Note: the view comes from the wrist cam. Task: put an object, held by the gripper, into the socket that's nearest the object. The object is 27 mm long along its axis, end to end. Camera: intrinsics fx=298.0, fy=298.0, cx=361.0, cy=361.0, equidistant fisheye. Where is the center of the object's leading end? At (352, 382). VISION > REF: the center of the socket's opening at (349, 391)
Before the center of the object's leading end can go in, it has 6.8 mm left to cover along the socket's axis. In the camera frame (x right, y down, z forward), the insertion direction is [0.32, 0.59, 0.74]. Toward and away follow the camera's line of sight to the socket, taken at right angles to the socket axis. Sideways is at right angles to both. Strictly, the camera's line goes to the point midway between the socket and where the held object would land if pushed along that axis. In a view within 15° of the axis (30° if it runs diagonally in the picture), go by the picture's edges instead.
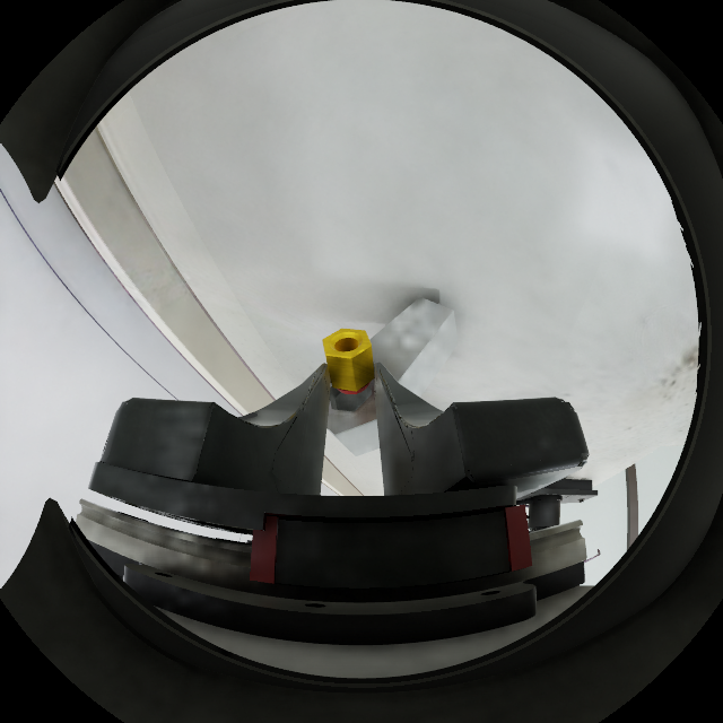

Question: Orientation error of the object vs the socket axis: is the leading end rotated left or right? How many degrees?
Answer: Left, 17 degrees

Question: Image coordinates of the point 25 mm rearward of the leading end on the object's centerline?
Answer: (346, 344)

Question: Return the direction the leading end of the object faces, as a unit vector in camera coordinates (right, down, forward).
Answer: [0.09, 0.76, 0.64]

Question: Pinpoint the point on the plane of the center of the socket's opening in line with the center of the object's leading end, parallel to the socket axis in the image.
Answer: (356, 389)

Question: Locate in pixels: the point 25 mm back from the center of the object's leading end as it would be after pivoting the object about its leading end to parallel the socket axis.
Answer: (334, 353)

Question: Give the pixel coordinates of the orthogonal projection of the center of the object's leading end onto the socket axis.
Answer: (344, 384)

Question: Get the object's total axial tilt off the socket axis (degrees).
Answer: 17 degrees
